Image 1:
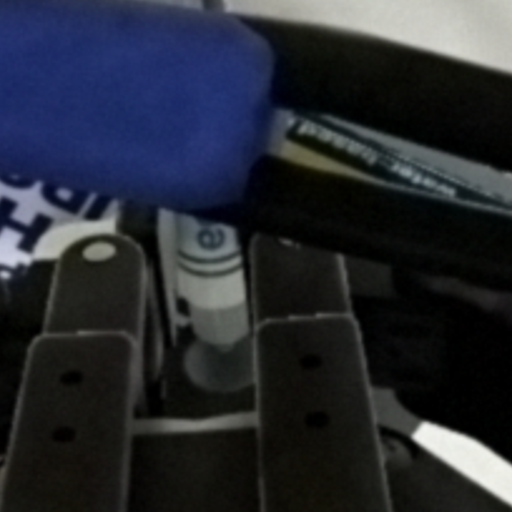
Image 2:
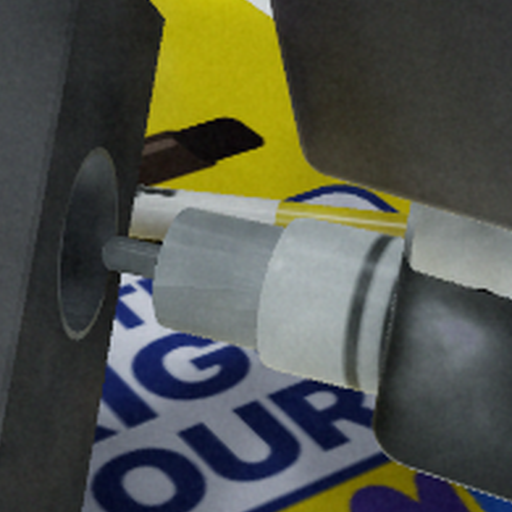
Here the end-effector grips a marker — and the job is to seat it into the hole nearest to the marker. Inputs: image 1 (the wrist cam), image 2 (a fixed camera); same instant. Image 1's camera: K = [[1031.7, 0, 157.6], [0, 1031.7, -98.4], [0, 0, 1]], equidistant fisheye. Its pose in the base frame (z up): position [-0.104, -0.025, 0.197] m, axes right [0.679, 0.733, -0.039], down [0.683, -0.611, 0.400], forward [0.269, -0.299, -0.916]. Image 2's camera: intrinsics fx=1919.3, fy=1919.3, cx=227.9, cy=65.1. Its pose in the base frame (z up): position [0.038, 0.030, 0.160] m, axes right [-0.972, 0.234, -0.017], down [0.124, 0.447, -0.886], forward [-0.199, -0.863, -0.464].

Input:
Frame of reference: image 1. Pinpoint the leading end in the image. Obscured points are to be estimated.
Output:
(226, 349)
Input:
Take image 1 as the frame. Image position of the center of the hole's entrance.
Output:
(227, 355)
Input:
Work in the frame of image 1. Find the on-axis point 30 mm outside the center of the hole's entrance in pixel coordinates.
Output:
(191, 249)
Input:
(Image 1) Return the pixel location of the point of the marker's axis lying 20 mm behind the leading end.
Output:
(217, 277)
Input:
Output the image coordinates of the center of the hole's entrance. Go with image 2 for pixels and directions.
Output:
(89, 243)
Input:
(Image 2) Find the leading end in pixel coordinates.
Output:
(103, 250)
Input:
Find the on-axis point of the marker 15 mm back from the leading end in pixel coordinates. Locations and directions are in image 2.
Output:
(248, 283)
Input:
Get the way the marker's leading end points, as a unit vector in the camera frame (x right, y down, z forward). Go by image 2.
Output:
[-0.93, -0.18, 0.34]
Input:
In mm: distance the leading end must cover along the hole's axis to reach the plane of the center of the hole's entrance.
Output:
1.3 mm
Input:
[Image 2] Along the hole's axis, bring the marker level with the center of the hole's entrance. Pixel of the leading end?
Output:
(90, 248)
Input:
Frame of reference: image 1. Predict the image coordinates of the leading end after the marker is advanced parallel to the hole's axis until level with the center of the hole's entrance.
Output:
(227, 353)
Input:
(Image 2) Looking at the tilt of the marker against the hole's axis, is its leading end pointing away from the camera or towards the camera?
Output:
away
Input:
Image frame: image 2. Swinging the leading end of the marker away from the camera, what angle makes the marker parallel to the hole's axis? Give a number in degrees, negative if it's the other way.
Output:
-6
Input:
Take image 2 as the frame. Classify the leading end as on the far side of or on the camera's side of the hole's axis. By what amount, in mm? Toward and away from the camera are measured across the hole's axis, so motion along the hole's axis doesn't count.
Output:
0.5 mm to the far side
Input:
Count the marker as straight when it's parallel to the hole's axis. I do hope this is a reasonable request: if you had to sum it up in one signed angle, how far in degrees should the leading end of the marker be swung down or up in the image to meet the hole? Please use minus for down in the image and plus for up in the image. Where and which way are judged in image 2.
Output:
-5°
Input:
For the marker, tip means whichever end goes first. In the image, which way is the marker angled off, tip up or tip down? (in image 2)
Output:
Tip up
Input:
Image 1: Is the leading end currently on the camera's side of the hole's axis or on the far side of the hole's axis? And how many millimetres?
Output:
0.7 mm to the far side
